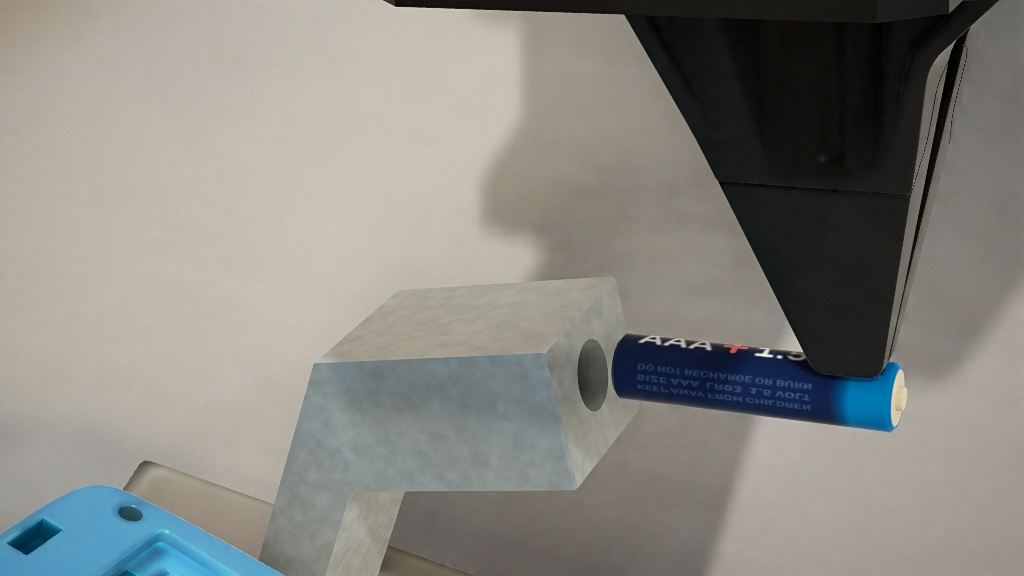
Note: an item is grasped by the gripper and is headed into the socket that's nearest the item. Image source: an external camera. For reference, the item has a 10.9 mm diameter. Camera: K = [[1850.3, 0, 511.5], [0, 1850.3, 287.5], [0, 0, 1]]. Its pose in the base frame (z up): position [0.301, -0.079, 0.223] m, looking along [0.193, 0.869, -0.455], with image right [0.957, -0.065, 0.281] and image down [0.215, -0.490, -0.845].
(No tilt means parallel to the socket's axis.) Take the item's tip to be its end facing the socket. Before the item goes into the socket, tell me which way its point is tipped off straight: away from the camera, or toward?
Toward
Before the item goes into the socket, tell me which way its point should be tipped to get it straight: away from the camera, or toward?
Away
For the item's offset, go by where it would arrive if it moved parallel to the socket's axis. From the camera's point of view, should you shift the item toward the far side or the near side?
The far side
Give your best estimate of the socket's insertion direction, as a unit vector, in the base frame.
[-0.75, 0.43, -0.51]
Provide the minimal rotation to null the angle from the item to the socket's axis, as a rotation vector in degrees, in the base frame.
[-4, -8, 0]
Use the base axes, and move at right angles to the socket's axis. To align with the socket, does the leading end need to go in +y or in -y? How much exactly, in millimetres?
0.3 mm -y
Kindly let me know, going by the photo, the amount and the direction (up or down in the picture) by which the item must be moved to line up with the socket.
Down, 1.4 mm
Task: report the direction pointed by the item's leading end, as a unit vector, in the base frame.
[-0.81, 0.46, -0.36]
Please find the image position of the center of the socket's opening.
(593, 375)
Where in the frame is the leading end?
(622, 365)
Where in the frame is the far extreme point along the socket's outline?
(608, 374)
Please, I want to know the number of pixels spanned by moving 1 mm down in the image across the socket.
6.0
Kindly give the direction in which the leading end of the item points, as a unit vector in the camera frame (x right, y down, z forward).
[-0.91, -0.09, 0.41]
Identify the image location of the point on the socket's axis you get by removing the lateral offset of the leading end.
(624, 374)
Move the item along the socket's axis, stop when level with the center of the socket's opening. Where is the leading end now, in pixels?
(590, 366)
